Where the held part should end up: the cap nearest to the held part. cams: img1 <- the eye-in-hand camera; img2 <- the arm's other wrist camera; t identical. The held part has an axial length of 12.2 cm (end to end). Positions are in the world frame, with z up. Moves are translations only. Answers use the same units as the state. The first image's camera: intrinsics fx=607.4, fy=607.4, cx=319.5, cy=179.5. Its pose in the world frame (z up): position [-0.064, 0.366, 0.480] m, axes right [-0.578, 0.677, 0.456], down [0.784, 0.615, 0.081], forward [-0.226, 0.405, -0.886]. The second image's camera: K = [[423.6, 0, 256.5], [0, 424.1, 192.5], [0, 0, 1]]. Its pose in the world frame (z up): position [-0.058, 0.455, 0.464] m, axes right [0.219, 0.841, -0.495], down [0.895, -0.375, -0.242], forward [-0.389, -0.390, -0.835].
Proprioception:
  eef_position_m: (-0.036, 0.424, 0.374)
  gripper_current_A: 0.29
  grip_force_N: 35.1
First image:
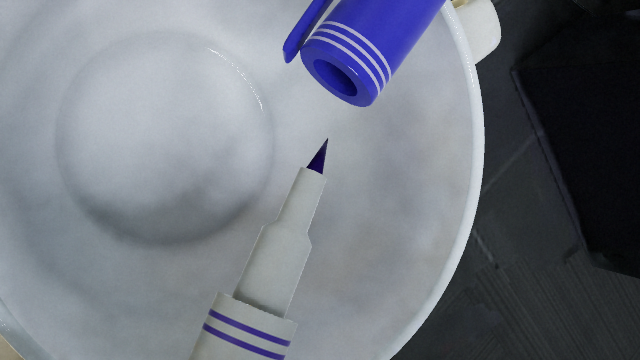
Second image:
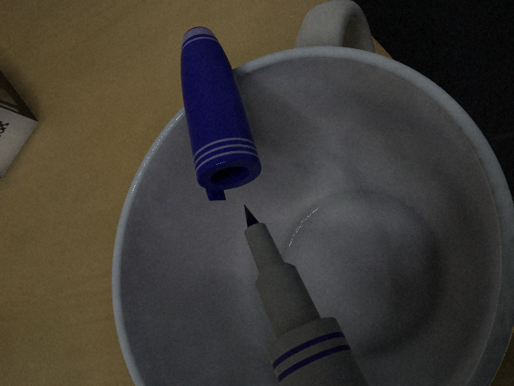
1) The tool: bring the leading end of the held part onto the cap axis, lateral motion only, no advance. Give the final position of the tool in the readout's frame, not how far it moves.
(-0.036, 0.419, 0.369)
